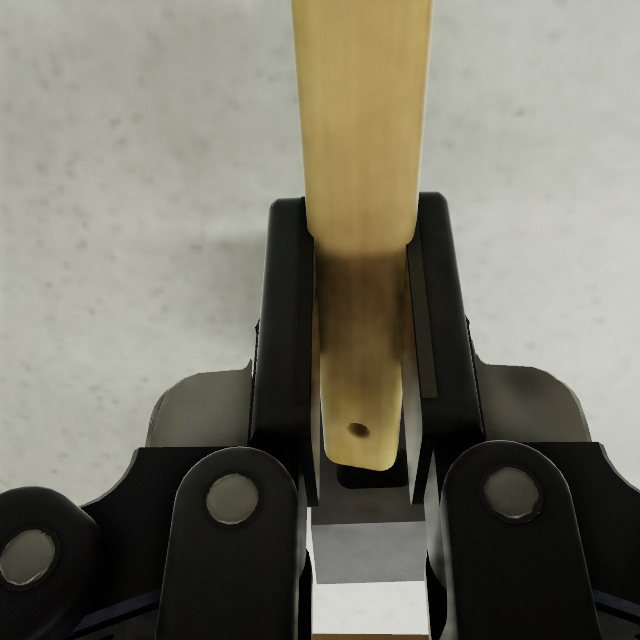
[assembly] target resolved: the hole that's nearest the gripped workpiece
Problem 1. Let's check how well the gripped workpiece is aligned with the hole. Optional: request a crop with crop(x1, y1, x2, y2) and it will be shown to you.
crop(230, 280, 470, 520)
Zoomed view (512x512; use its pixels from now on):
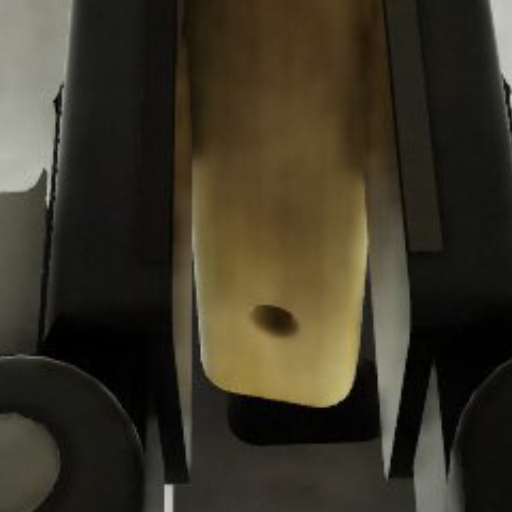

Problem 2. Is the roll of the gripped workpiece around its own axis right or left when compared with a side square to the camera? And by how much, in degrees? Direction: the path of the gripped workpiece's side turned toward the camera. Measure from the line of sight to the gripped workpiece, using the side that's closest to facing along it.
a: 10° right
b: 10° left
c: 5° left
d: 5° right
b

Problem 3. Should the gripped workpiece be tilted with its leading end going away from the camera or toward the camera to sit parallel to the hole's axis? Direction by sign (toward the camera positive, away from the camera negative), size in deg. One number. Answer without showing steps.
0

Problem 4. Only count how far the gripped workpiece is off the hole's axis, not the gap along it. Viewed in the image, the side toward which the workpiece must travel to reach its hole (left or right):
Right

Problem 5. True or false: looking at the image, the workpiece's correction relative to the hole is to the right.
True

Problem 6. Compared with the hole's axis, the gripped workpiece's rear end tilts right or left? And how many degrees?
0°

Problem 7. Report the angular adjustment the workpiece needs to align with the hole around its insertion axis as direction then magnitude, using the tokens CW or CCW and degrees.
CCW 14

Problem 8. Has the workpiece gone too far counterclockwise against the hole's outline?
No
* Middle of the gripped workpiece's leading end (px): (280, 372)
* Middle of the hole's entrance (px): (307, 399)
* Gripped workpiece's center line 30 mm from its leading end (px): (281, 137)

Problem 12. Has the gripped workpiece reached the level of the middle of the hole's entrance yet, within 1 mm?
No
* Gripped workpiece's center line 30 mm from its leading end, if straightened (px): (281, 135)
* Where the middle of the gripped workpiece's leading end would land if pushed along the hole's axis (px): (280, 402)
